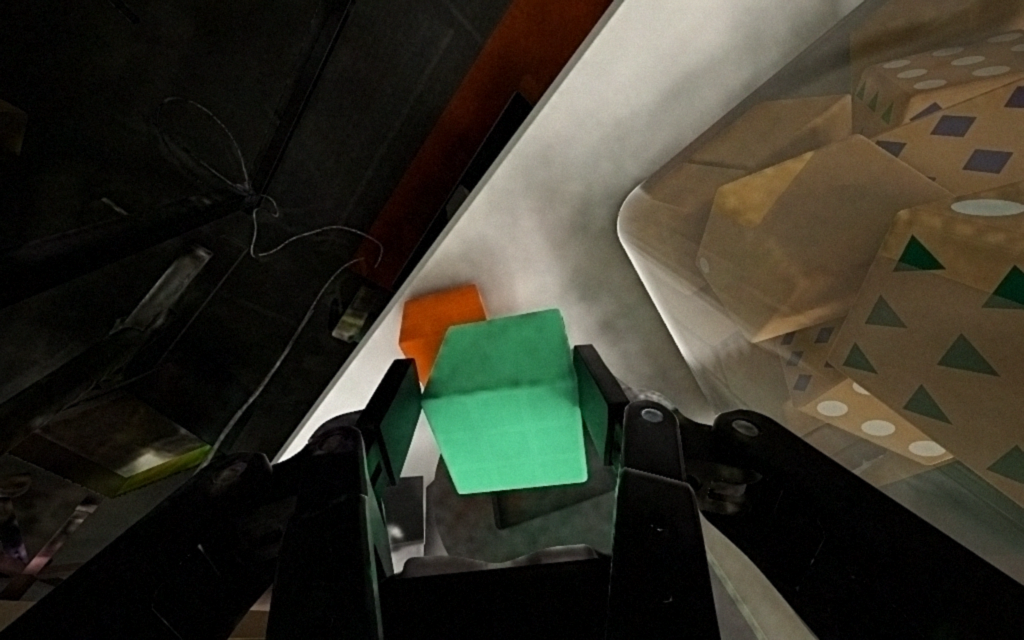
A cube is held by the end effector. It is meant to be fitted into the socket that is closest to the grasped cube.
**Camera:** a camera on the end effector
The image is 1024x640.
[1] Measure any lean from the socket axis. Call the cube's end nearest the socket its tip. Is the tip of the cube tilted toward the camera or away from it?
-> toward
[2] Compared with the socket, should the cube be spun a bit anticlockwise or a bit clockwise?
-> anticlockwise
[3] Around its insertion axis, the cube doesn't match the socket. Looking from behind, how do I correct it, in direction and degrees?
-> Counter-clockwise by 12°
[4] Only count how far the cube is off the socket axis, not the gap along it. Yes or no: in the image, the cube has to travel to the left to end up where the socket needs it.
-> No
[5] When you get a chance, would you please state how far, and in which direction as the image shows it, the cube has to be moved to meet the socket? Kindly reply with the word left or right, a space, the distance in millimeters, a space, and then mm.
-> right 8 mm
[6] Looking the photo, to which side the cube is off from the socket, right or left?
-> Left
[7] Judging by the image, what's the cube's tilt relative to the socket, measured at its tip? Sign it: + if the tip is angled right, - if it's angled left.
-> -5°
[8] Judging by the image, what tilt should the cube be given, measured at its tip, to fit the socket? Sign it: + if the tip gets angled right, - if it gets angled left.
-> 5°
